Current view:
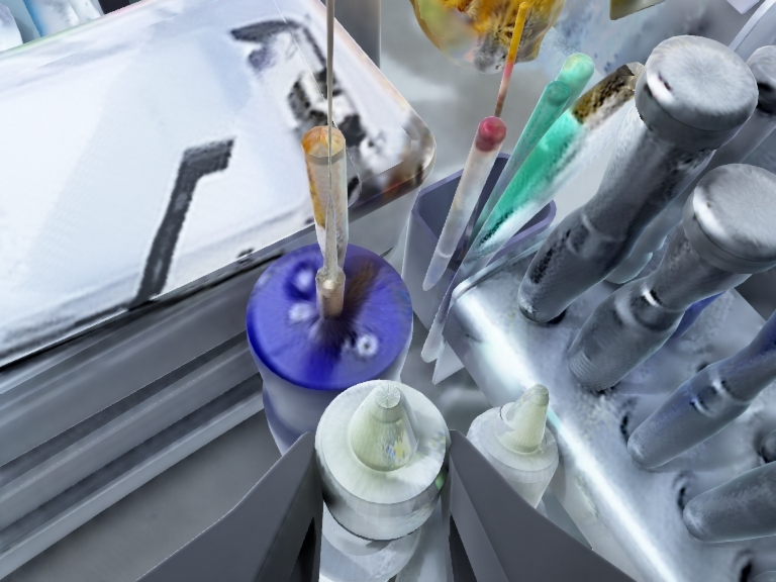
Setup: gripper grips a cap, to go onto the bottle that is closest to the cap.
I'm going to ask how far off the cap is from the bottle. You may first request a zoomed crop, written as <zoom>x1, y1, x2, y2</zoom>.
<zoom>240, 300, 480, 540</zoom>
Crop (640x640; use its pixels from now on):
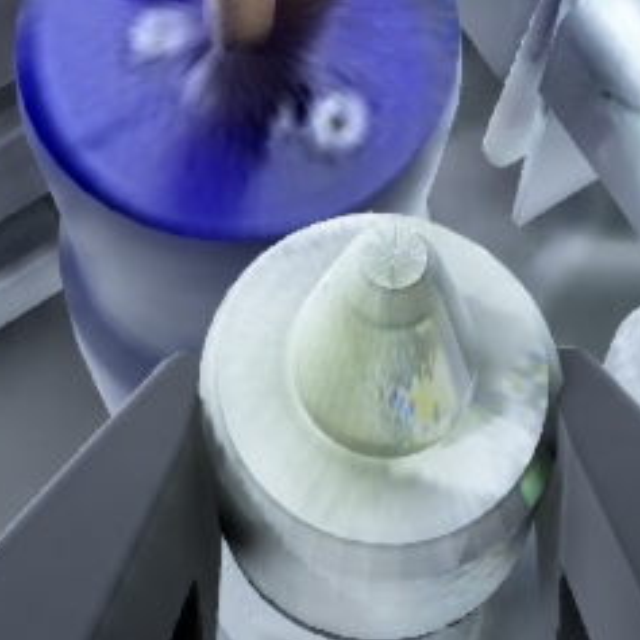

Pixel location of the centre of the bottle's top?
(320, 529)

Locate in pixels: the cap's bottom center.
(371, 479)

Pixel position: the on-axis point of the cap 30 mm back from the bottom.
(376, 315)

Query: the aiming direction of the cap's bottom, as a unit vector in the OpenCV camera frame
[-0.02, 0.55, 0.83]

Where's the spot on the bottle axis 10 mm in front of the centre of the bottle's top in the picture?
(320, 511)

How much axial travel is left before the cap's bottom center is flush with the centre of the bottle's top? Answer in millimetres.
Can't tell exactly when looking along the axis: probably 18 to 34 mm. A side view would help.

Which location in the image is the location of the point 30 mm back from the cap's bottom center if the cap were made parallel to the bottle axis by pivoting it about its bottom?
(386, 384)

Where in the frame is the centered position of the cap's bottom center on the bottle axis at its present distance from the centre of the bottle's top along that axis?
(319, 465)

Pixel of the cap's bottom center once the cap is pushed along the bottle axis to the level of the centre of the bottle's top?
(362, 540)

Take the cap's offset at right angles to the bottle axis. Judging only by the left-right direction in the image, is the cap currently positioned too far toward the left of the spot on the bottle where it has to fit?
No

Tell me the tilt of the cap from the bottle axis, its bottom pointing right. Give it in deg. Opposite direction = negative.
1

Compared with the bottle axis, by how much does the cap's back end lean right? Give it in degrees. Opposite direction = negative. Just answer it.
-1

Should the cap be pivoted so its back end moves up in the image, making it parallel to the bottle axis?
No

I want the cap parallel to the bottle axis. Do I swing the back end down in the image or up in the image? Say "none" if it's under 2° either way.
Down

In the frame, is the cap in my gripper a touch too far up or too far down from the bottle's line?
down

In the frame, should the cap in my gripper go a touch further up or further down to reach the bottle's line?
up

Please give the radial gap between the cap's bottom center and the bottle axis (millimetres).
3.8 mm
